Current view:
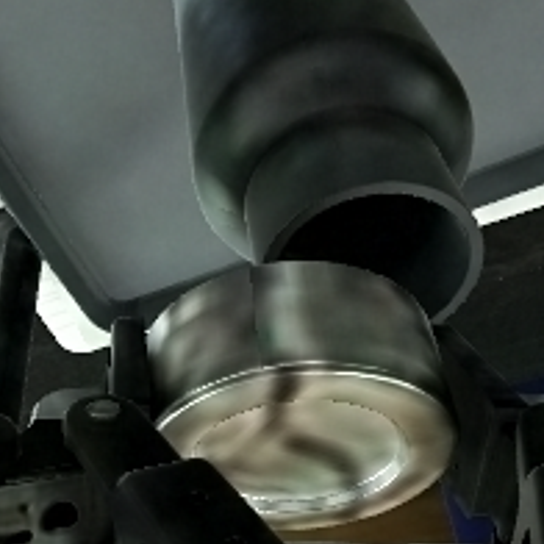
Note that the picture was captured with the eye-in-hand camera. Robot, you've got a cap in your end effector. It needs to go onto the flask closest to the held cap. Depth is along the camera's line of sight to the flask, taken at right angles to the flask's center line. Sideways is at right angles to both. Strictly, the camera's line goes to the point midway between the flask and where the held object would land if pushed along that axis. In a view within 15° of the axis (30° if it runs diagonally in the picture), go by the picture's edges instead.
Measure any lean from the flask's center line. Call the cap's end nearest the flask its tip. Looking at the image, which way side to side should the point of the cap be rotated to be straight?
Left
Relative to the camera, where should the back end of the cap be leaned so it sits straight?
Toward the camera
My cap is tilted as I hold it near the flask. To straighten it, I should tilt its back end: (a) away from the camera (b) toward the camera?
b
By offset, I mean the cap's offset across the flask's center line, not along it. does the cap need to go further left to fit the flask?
no
